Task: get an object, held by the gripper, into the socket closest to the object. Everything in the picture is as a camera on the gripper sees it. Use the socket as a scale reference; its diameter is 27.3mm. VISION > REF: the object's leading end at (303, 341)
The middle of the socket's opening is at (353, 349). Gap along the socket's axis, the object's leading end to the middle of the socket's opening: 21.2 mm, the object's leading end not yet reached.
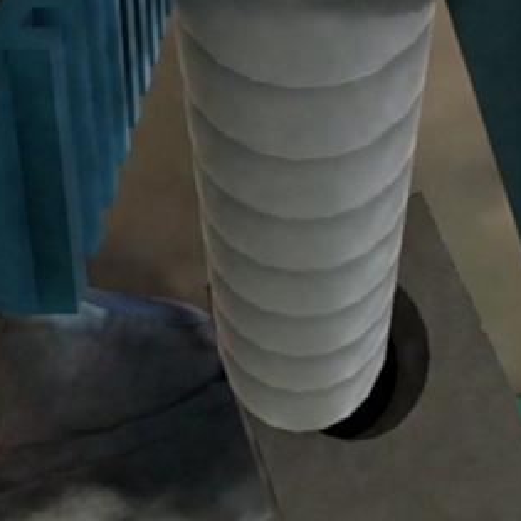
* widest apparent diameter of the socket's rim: 174 px
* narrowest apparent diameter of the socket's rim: 151 px
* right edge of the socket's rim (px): (430, 350)
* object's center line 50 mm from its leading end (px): (303, 161)
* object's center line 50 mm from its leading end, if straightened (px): (334, 298)
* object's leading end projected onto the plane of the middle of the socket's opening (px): (295, 353)
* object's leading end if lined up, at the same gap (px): (369, 338)
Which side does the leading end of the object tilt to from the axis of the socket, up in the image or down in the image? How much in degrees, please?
down, 17.7°
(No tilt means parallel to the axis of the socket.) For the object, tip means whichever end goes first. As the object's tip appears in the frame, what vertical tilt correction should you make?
Tip tilted up
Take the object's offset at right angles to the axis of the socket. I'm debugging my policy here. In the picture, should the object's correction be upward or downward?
Upward
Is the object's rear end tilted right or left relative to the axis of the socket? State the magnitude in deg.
left, 4.1°
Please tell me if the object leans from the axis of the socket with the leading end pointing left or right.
right
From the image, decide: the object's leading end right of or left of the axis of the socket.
left
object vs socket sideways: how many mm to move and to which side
10.5 mm, right
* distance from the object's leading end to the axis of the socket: 10.5 mm
